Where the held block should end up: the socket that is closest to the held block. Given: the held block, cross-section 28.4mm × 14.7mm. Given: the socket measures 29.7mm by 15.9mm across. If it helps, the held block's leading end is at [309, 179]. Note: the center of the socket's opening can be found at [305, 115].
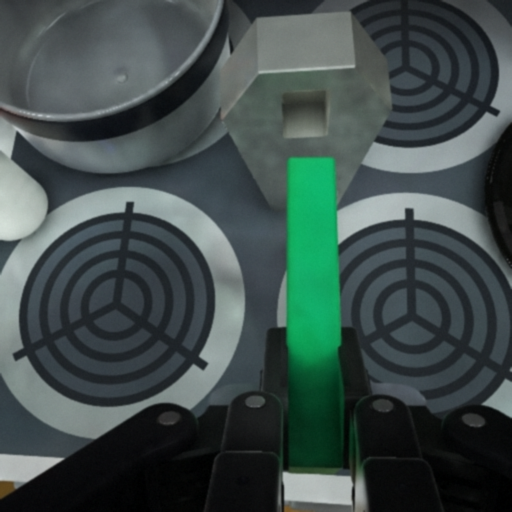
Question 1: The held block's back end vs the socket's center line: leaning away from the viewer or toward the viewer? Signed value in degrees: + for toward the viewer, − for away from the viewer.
+5

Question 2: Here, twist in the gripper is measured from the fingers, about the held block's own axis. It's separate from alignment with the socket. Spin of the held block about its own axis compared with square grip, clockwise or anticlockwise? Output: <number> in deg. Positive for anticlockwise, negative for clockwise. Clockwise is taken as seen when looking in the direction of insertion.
-2

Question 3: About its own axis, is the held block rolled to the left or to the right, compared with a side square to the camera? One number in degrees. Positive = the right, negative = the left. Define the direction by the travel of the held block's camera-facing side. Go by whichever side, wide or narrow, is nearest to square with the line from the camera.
+3

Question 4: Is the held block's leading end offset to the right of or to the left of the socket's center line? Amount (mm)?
0 mm

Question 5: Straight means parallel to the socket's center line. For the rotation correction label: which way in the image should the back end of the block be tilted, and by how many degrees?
Right, 2°

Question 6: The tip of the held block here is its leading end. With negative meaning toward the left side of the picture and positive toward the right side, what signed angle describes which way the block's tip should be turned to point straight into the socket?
-2°

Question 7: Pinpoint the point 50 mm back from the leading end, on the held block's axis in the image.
[311, 327]

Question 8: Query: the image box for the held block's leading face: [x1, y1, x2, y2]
[286, 155, 335, 200]

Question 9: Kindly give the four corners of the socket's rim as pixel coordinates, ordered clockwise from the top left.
[281, 91], [331, 88], [327, 136], [283, 138]

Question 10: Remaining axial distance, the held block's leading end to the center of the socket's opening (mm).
24 mm

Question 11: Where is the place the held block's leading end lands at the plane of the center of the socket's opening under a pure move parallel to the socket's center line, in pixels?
[305, 115]

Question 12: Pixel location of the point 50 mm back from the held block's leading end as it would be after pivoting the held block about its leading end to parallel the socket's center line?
[317, 330]
